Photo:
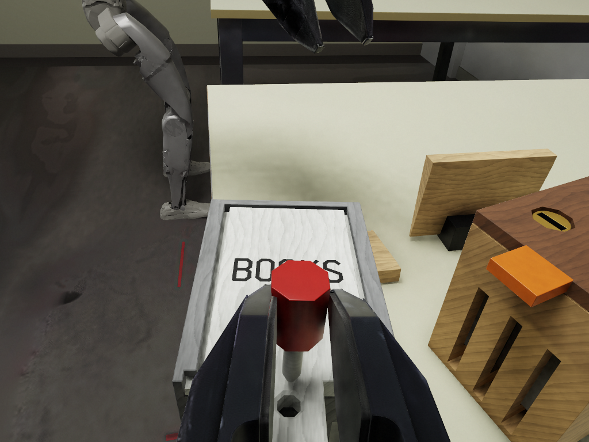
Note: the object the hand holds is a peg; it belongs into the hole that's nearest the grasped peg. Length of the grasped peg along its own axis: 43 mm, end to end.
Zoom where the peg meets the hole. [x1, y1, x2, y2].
[250, 290, 380, 420]
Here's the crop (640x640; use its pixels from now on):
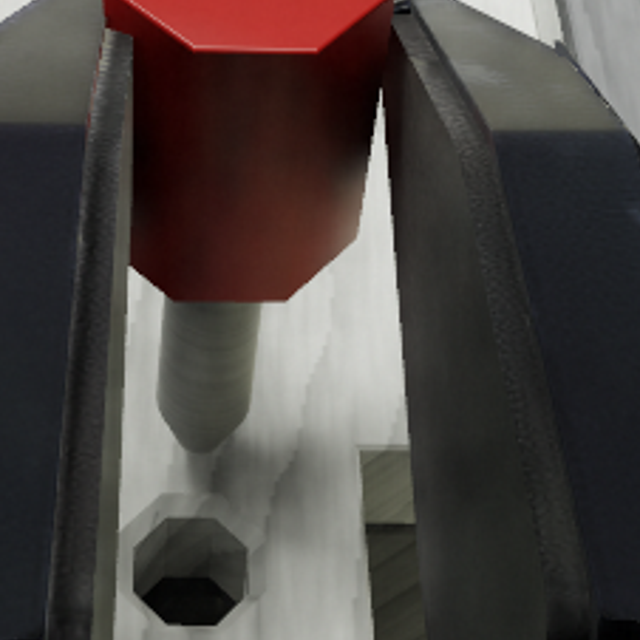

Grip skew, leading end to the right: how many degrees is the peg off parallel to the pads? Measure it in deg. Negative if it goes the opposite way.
-2.6

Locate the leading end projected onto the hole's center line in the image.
(193, 540)

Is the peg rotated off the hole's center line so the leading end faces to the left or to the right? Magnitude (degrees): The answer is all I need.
1.0 degrees left

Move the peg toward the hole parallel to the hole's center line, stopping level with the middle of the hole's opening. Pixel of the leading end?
(198, 455)

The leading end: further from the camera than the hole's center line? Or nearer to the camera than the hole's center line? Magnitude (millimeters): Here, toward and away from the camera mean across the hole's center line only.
7.3 mm further

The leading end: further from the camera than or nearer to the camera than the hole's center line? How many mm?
7.3 mm further

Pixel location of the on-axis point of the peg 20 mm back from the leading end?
(219, 231)

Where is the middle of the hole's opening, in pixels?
(191, 561)

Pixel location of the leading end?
(199, 434)

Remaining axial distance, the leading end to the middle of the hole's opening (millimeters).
2.3 mm

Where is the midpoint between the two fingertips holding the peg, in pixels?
(231, 68)

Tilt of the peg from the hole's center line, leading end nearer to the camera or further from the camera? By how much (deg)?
1.1 degrees nearer

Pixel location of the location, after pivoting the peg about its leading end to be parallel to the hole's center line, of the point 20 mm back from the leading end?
(213, 236)

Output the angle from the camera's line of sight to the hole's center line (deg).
30.4
